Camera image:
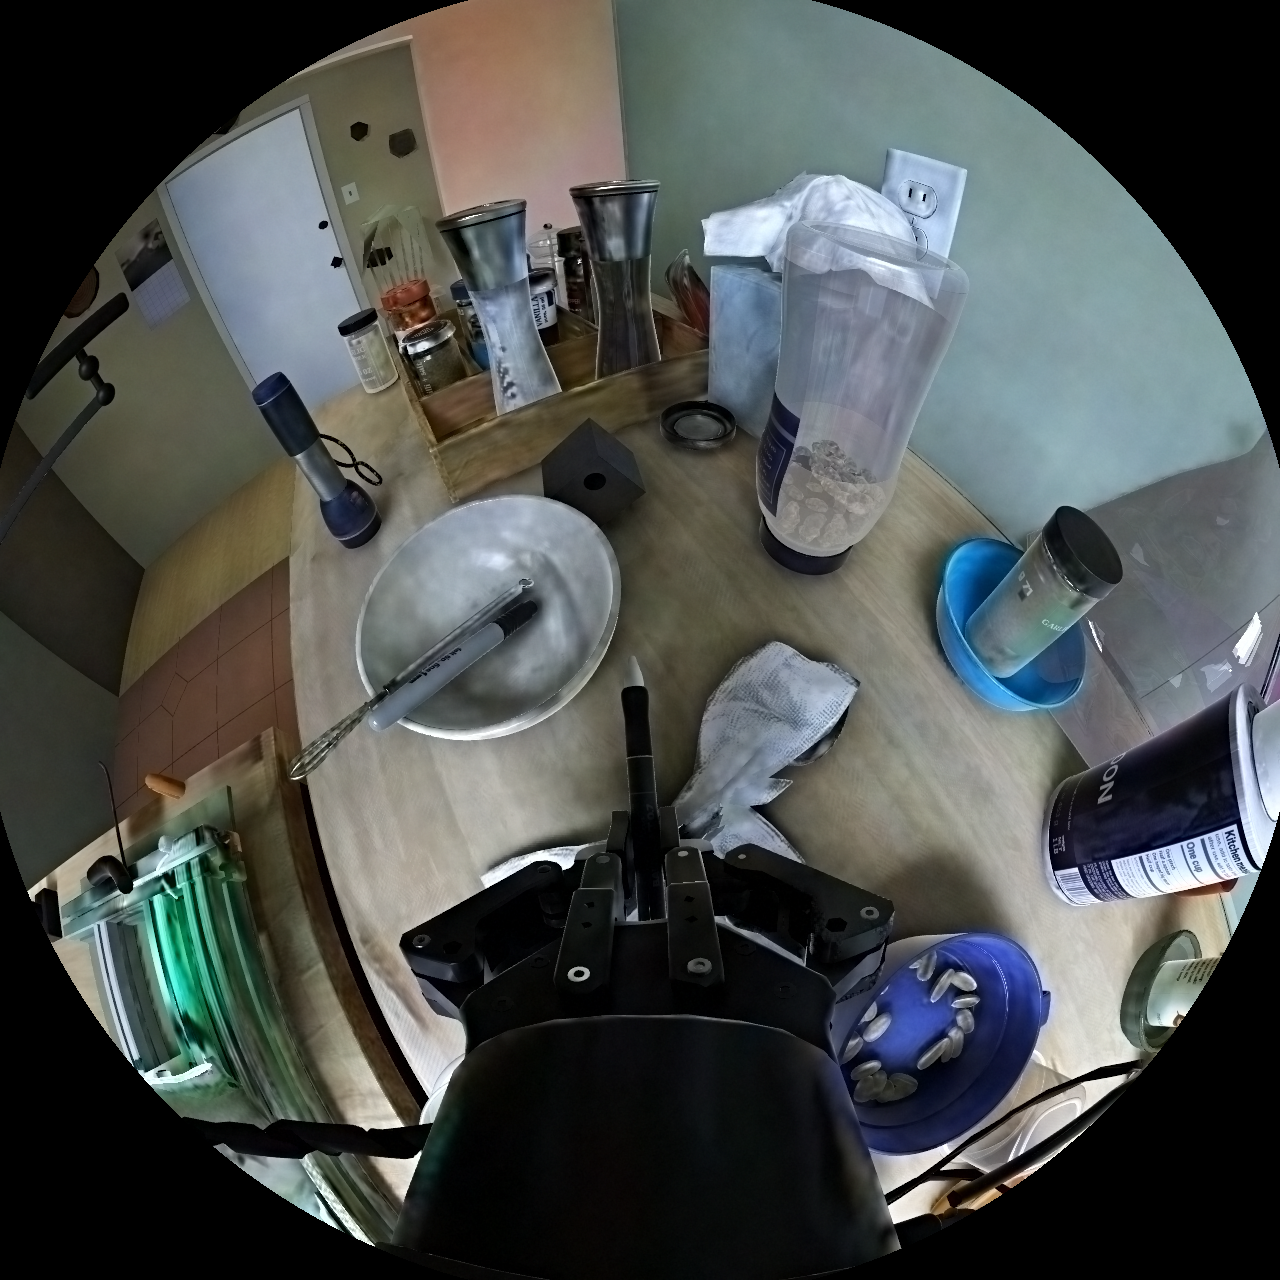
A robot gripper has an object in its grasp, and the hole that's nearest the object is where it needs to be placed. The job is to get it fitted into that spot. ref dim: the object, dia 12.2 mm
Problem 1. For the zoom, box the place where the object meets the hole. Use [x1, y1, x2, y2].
[480, 410, 890, 820]
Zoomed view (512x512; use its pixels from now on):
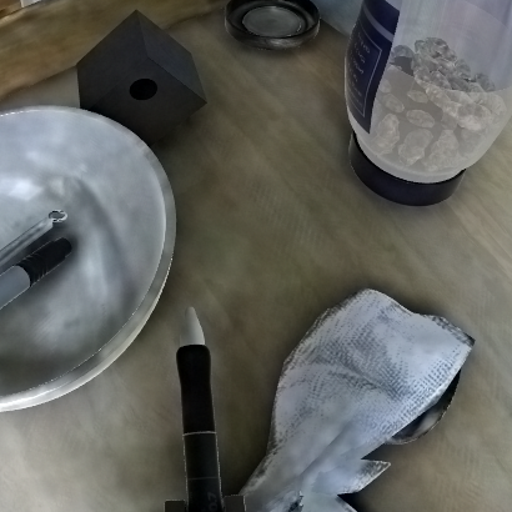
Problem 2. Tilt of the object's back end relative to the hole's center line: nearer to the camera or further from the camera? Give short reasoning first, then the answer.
If it were straight, the object would be seen about 62° from end-on
It's seen about 70° from end-on
Its back end leans 70 - 62 = 8° further from the camera, so its leading end points nearer to the camera
=> further
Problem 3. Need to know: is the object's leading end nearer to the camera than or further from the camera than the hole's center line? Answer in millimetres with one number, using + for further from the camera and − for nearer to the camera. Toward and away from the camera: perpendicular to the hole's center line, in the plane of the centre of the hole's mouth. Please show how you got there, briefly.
Leading end at (189, 307), hole at (143, 89)
Gap along the axis ≈ 117.9 mm
Pushed straight in, it lands at (143, 93)
Its miss has a component of 3.8 px further from the camera
Scale that way ≈ 1.57 px/mm
Offset = 3.8 / 1.57 = 2.4 mm
=> 2.4
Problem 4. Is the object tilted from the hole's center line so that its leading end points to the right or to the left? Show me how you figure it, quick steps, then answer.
Leading end at (189, 307)
50 mm back along its center line: (200, 448)
If it were straight, that would be at (219, 442)
The difference has a component of 20.3 px to the left
At about 3.05 px/mm, that's 20.3 / 3.05 = 6.7 mm
Its back end leans asin(6.7 / 50) = 8° that way, so its leading end points to the right
=> right
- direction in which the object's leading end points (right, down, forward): [-0.08, -0.93, 0.37]
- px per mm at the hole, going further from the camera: 1.6
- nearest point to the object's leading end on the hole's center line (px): (190, 304)
